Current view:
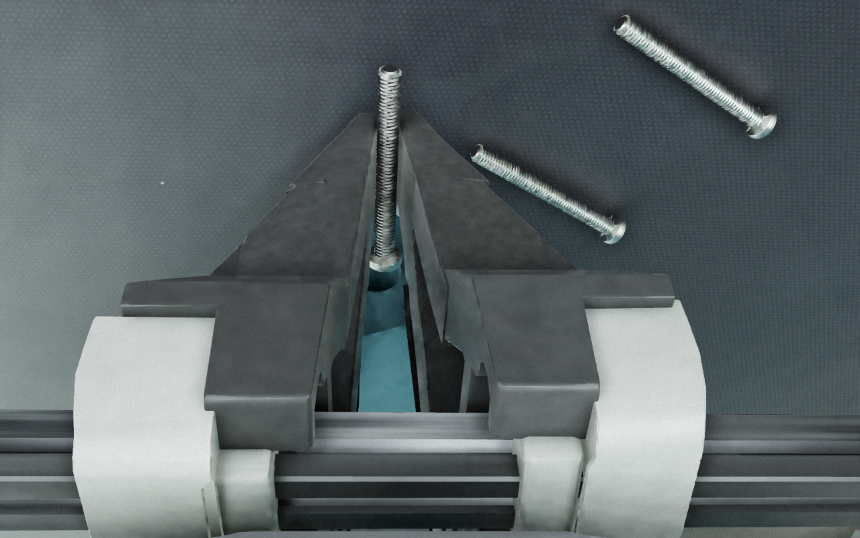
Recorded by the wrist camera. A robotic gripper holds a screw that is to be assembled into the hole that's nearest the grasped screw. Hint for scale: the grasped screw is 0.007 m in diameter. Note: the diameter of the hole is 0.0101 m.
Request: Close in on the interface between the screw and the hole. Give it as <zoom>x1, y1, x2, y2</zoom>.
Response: <zoom>260, 80, 500, 320</zoom>
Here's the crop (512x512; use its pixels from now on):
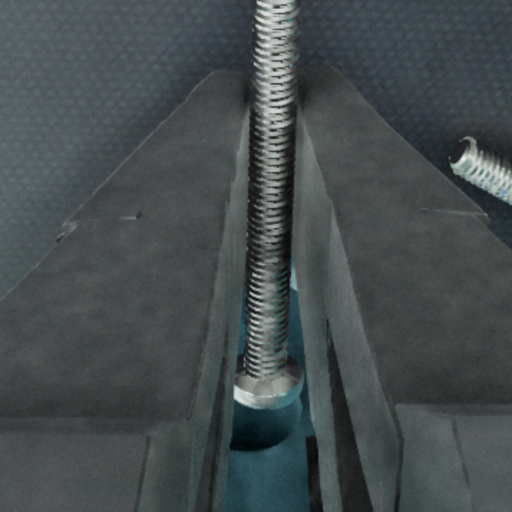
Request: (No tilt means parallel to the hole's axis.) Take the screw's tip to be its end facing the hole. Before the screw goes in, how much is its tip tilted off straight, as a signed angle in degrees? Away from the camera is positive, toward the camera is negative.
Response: -13°
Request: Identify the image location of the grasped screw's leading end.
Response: (264, 395)
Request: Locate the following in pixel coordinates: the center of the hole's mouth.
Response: (247, 407)
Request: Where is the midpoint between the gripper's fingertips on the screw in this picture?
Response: (269, 168)
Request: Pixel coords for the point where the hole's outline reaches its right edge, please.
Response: (302, 409)
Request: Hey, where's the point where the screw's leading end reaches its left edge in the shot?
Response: (226, 394)
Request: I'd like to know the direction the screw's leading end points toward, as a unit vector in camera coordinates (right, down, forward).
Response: [-0.05, 0.78, 0.63]
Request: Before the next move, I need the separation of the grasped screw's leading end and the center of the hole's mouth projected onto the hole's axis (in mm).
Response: 2.4
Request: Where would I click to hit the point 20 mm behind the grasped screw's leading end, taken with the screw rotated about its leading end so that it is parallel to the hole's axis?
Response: (268, 248)
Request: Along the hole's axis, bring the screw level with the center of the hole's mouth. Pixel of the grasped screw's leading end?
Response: (263, 410)
